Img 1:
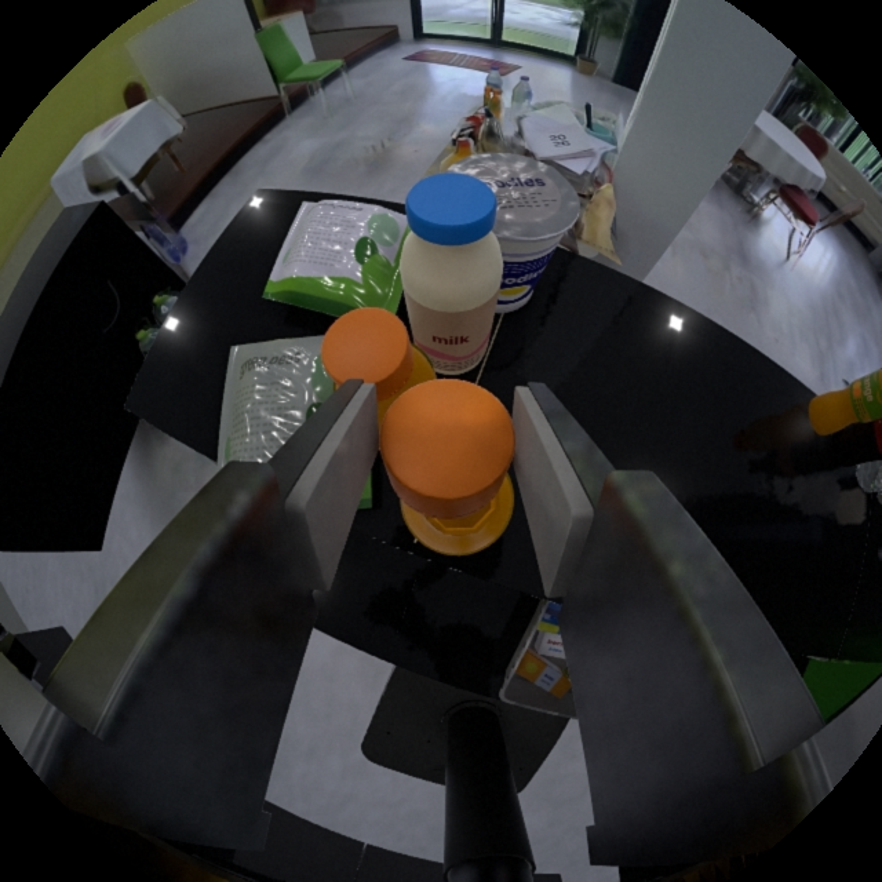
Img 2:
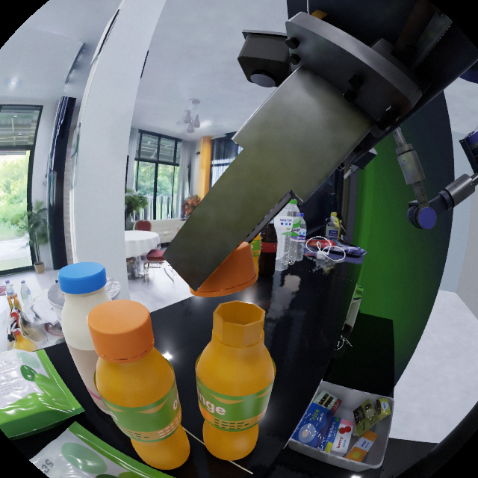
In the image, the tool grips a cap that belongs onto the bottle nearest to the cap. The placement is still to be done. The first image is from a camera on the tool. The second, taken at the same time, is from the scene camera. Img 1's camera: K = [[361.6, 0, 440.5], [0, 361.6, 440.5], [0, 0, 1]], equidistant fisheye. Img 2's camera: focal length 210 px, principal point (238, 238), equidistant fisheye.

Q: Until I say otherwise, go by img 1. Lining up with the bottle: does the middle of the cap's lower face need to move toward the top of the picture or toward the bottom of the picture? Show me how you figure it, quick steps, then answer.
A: Lower end at (446, 462), bottle at (459, 494)
Gap along the axis ≈ 15.7 mm
Pushed straight on, it lands at (447, 469)
Its miss has a component of 25.3 px toward the top of the picture
Scale that way ≈ 3.16 px/mm
Offset = 25.3 / 3.16 = 8.0 mm
=> down

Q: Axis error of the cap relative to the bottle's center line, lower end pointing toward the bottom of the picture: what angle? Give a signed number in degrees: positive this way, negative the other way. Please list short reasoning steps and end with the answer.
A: Lower end at (446, 462)
10 mm back along its center line: (447, 446)
If it were straight, that would be at (446, 456)
The difference has a component of 10.1 px toward the top of the picture
At about 3.99 px/mm, that's 10.1 / 3.99 = 2.5 mm
Its rear end leans asin(2.5 / 10) = 14° that way, so its lower end points toward the bottom of the picture
=> 14
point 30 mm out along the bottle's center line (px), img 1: (463, 488)
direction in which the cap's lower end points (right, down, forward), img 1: [0.00, 0.44, 0.90]
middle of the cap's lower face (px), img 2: (223, 284)
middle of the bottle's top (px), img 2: (239, 312)
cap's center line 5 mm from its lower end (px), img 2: (221, 274)
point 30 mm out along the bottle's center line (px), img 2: (243, 255)
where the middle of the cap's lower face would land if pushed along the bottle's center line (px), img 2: (222, 312)

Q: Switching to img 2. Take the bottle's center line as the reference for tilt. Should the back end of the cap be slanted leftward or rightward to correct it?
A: It should be slanted rightward.

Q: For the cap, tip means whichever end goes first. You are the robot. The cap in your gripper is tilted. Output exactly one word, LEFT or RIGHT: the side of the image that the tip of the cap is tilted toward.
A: RIGHT
